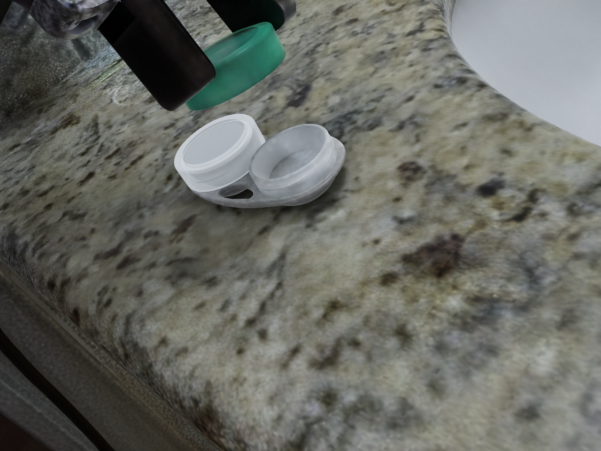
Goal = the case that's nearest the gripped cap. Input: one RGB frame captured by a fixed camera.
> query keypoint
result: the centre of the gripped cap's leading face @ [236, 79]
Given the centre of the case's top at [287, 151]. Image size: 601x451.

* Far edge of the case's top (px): [277, 133]
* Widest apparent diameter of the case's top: 89 px
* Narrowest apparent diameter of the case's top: 44 px
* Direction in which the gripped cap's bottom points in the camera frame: [0.45, 0.76, 0.46]
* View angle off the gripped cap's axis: 77 degrees
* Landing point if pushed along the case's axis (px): [280, 157]
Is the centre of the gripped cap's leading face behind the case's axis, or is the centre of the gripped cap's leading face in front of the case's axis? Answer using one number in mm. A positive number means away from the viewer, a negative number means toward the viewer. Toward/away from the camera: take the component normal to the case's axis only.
-1.1
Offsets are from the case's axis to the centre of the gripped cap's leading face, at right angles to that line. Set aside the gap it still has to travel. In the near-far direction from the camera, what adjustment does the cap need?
Move it farther from the camera.
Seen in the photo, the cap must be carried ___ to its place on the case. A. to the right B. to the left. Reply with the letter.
A
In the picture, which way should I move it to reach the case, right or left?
right
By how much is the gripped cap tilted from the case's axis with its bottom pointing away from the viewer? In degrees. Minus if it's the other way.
-8
